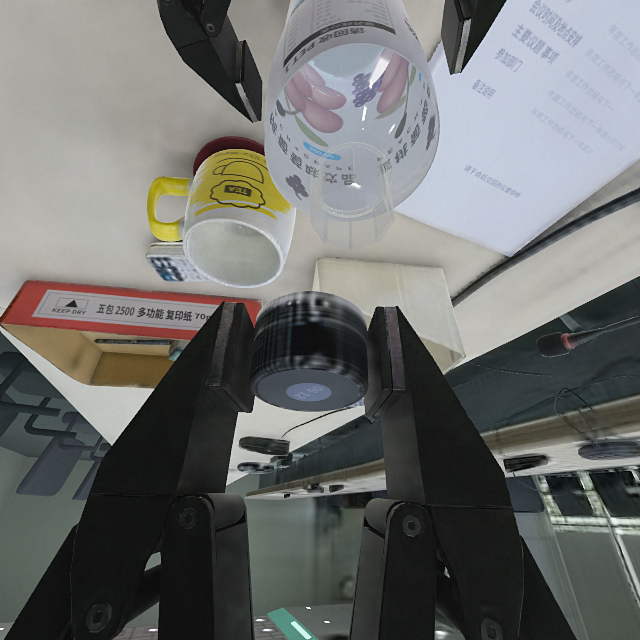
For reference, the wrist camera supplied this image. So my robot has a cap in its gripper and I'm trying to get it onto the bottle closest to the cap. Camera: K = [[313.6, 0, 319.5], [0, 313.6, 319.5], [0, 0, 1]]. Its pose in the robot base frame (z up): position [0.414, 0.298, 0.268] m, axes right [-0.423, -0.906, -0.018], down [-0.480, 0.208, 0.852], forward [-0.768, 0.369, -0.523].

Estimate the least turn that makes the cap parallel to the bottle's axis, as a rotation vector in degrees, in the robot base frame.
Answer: [-2, -4, 0]
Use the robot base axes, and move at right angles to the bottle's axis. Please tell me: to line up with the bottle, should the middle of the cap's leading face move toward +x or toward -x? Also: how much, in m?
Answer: +x, 0.0049 m
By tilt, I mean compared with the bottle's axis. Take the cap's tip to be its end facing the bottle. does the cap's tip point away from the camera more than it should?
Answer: yes
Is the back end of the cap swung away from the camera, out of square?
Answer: No
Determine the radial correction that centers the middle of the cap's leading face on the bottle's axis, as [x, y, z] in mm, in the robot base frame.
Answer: [4.9, -15.7, 0.0]
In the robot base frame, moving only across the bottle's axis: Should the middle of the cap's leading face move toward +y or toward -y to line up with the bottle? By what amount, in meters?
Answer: -y, 0.0157 m
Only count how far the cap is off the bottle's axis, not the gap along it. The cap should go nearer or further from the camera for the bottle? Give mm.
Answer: Nearer, 10.7 mm.
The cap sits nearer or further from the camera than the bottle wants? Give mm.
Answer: Further, 10.7 mm.
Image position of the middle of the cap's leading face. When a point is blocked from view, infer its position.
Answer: [311, 326]
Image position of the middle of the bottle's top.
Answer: [352, 221]
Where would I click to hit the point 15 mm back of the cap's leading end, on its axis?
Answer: [309, 373]
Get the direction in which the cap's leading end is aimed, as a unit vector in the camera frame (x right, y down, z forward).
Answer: [0.02, -0.81, 0.59]
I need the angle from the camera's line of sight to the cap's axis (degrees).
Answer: 55.0 degrees
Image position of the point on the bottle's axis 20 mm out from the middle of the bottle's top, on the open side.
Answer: [355, 270]
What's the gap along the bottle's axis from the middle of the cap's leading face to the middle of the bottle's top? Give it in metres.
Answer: 0.0320 m
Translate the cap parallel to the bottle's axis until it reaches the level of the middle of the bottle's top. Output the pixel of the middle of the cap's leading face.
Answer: [314, 246]
